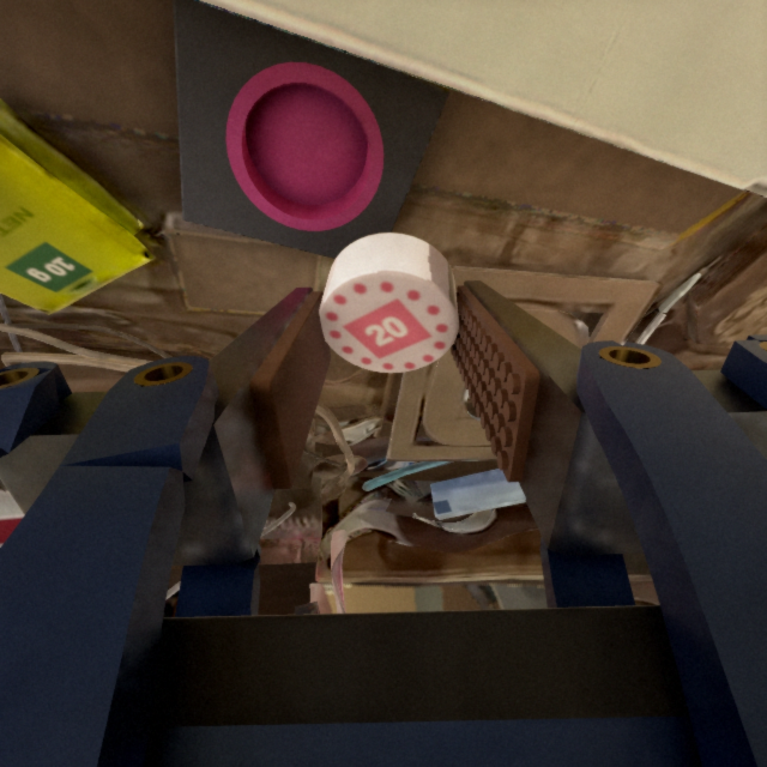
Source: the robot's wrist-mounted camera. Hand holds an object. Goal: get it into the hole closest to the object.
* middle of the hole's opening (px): (308, 160)
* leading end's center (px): (391, 291)
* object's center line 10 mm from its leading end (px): (389, 315)
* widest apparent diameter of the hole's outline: 142 px
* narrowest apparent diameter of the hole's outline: 123 px
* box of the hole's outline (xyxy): [242, 83, 369, 219]
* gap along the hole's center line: 37.4 mm
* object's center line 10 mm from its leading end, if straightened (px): (395, 316)
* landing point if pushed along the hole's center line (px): (377, 218)
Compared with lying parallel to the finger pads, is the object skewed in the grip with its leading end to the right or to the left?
right
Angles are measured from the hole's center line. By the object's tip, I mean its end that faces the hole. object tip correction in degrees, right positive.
-10
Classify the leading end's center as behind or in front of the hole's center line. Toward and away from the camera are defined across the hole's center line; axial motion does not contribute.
behind
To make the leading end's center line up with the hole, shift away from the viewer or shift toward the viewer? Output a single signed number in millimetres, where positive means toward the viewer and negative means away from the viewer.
19.3
